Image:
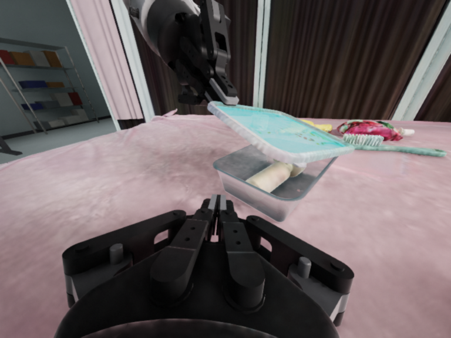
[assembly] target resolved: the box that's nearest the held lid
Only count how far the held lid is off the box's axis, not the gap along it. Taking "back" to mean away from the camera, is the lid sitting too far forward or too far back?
too far forward
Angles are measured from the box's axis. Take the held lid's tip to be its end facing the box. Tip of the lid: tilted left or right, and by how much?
Left by 18.8°
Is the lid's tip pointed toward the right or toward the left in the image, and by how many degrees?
Toward the left, 18.8°
